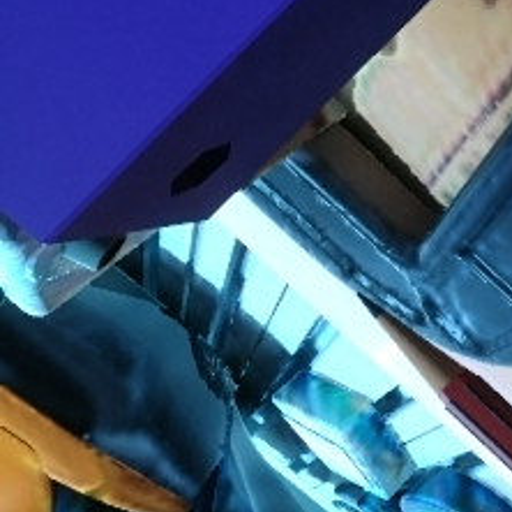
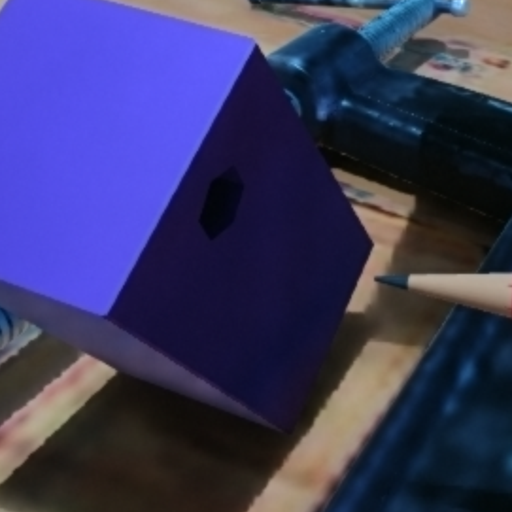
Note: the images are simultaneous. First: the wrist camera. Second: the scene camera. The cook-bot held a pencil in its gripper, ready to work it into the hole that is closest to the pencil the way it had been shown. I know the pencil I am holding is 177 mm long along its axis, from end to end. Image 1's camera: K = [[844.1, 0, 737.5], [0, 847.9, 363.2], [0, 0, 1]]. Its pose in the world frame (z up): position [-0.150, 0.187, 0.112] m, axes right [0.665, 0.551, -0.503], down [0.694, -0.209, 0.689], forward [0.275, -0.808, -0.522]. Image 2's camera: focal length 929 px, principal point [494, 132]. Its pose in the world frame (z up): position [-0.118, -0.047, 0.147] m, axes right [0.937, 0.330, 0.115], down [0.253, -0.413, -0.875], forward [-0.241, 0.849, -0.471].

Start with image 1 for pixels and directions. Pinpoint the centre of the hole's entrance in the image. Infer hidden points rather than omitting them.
[201, 169]
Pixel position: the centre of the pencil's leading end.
[357, 293]
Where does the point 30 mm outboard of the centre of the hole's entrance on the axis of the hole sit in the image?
[366, 318]
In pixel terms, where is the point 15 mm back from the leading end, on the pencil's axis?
[429, 360]
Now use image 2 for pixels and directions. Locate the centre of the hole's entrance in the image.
[222, 202]
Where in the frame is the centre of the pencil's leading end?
[374, 278]
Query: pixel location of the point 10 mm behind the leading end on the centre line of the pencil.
[444, 287]
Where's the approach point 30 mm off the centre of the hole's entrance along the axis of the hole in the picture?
[407, 260]
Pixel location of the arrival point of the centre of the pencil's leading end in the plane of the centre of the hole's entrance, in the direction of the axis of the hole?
[213, 226]
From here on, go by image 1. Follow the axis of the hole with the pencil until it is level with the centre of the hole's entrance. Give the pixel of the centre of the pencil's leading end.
[216, 164]
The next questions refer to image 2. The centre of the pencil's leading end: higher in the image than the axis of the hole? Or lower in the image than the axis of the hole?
lower
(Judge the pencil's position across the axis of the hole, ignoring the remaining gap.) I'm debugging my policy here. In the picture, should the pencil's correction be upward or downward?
Upward
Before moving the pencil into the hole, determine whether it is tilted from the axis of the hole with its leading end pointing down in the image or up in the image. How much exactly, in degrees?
10.4° down
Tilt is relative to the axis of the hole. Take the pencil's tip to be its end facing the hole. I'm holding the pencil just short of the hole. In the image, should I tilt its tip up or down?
Up
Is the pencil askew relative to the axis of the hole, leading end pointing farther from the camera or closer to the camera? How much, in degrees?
5.5° closer
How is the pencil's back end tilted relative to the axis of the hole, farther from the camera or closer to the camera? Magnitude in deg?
5.5° farther
